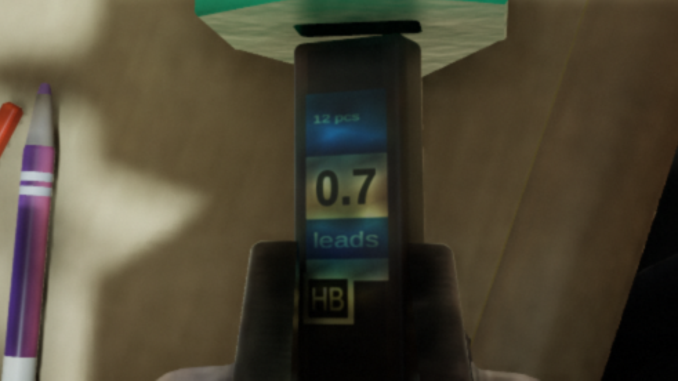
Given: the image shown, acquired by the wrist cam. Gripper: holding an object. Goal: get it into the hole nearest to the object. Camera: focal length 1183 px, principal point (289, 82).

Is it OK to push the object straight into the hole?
Not yet. Twist the object 17° clockwise, as seen from its back end. Then guide it straight in.

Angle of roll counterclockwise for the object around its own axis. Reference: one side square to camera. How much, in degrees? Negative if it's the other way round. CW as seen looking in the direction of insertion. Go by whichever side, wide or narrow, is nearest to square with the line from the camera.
23

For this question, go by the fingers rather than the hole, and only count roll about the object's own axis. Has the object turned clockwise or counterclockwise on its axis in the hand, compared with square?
counterclockwise
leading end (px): (357, 42)
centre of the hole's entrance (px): (358, 28)
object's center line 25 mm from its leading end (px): (358, 200)
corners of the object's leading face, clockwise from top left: (290, 42), (402, 30), (423, 42), (315, 53)
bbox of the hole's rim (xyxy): [291, 19, 422, 37]
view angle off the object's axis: 78°
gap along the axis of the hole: 2 mm
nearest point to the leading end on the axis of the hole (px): (358, 42)
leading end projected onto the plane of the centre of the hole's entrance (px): (357, 28)
